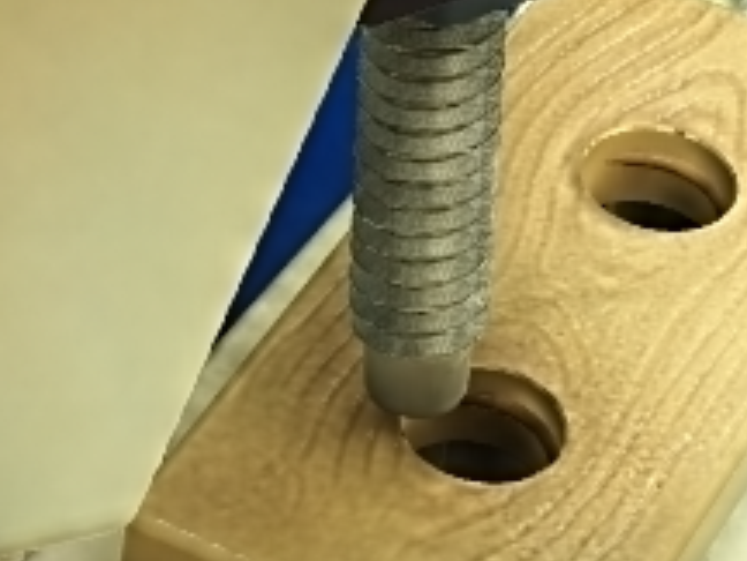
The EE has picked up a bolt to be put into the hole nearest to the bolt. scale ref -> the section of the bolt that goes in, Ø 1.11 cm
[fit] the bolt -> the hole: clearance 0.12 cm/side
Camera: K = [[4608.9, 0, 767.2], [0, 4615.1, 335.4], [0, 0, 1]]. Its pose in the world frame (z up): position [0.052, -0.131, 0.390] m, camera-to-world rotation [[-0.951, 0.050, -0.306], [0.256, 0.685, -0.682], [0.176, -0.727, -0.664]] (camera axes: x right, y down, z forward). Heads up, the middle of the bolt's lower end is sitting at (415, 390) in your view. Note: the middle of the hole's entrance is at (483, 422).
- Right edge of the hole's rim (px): (565, 437)
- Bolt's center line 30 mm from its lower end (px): (429, 84)
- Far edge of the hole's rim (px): (493, 366)
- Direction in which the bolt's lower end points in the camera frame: [-0.08, 0.79, 0.60]
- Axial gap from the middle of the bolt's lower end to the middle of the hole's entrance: 3 mm
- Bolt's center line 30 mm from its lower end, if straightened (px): (464, 109)
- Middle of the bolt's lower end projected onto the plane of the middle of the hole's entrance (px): (410, 416)
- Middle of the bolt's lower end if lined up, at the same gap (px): (488, 396)
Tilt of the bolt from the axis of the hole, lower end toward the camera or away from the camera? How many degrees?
Toward, 5 degrees
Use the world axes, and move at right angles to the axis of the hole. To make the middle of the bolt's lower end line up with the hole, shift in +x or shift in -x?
-x
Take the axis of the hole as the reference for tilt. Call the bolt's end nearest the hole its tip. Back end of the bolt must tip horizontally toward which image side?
Right
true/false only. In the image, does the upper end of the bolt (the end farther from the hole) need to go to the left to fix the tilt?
false
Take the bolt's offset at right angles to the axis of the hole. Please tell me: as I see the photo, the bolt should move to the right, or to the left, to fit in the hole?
To the right
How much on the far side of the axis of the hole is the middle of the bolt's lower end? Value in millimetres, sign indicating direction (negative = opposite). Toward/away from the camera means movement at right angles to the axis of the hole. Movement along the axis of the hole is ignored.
-1
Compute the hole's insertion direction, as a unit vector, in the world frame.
[0.00, 0.00, -1.00]
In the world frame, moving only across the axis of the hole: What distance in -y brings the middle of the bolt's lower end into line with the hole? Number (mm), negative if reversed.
-1
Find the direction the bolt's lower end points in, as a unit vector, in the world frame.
[-0.07, 0.11, -0.99]
